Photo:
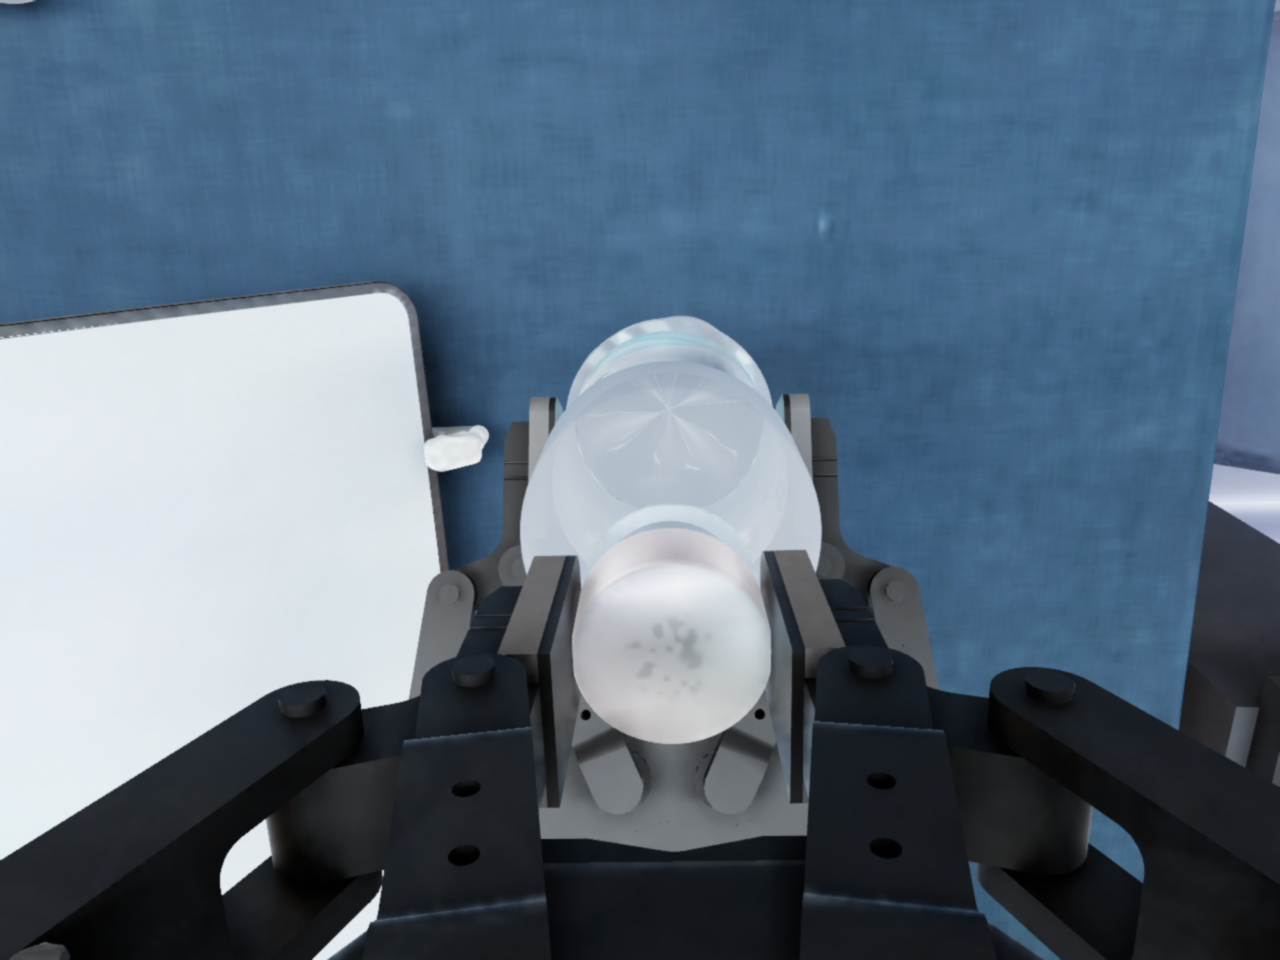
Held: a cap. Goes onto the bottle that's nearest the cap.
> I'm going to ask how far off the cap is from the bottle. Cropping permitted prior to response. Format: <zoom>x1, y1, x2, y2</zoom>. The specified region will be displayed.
<zoom>470, 480, 820, 830</zoom>
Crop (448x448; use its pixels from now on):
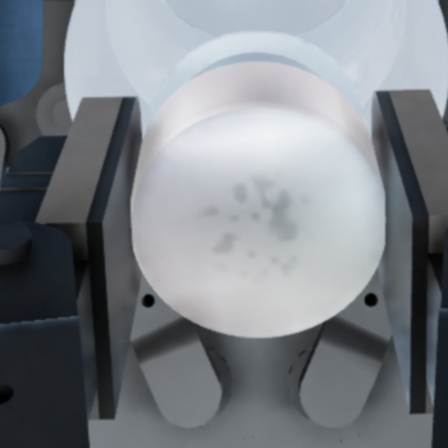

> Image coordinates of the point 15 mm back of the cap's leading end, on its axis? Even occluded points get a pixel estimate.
(258, 227)

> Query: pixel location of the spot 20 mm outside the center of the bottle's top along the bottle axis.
(257, 200)

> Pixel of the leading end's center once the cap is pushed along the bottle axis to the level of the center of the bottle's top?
(256, 118)

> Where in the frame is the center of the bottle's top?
(256, 137)

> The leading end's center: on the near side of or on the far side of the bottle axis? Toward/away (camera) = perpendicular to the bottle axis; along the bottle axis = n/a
Near side

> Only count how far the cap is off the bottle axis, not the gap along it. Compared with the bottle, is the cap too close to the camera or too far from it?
Too close

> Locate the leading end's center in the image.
(256, 173)

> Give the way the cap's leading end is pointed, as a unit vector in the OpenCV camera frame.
[0.02, -0.29, 0.96]

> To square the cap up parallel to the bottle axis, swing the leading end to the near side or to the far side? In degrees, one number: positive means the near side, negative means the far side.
0

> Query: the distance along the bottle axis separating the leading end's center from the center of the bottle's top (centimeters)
1.8 cm

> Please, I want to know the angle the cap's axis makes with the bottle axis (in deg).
1°
